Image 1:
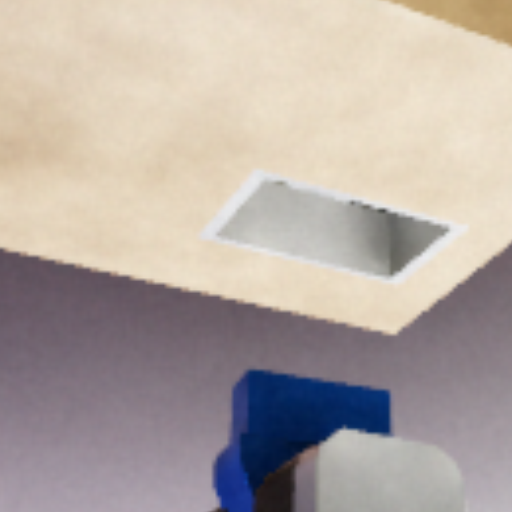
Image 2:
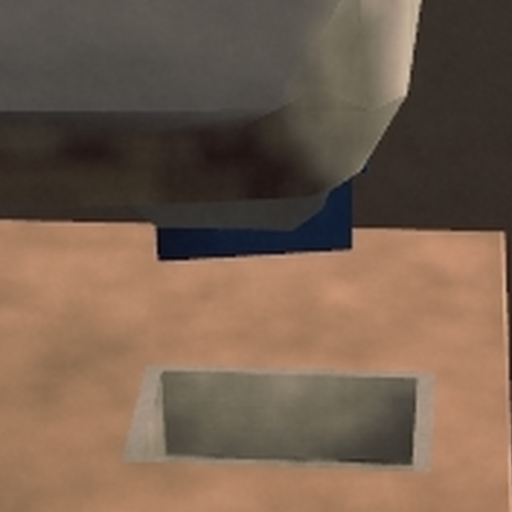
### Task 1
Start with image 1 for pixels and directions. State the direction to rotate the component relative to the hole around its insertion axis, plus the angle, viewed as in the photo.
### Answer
clockwise, 7°

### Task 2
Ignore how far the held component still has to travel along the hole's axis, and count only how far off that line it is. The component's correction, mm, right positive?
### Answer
3 mm
